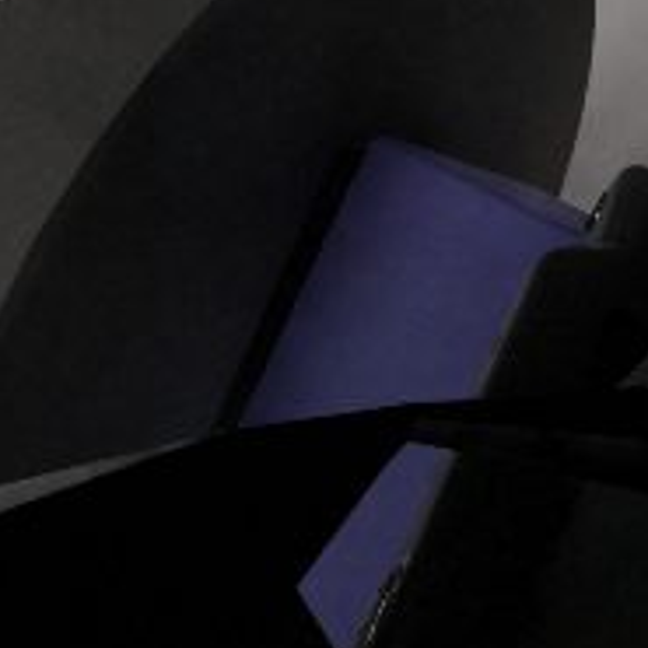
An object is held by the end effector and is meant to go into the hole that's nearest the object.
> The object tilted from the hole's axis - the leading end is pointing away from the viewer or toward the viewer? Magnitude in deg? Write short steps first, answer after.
Leading end at (379, 332)
10 mm back along its center line: (431, 365)
If it were straight, that would be at (432, 364)
The difference has a component of 0.4 px toward the viewer
At about 2.04 px/mm, that's 0.4 / 2.04 = 0.2 mm
Its rear end leans asin(0.2 / 10) = 1° that way, so its leading end points away from the viewer
Final answer: 1° away
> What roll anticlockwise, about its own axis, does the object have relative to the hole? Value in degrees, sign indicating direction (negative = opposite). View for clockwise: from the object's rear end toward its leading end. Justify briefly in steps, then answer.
Across its leading end, its midline runs from (301, 493) to (462, 161)
Matched to the hole, that would run from (302, 493) to (462, 161)
So it's rolled about 0°
Final answer: 0
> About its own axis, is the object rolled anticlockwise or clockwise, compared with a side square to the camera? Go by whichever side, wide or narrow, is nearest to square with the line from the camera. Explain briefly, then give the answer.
Across its leading end, its midline runs from (301, 493) to (462, 161)
Square to the camera, that would run from (278, 496) to (478, 173)
So it's rolled about 15° anticlockwise
Final answer: Anticlockwise
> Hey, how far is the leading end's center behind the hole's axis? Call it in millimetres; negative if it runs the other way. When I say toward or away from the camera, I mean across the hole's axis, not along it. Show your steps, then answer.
Leading end at (379, 332), hole at (351, 346)
Gap along the axis ≈ 2.2 mm
Pushed straight in, it lands at (368, 325)
Its miss has a component of 3.5 px away from the viewer
Scale that way ≈ 2.41 px/mm
Offset = 3.5 / 2.41 = 1.5 mm
Final answer: 1.5
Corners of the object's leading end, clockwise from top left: (372, 130), (526, 183), (384, 467), (186, 529)
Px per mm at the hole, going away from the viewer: 2.4
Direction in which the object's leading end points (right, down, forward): [-0.76, -0.44, 0.48]
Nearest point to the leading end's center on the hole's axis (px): (363, 353)
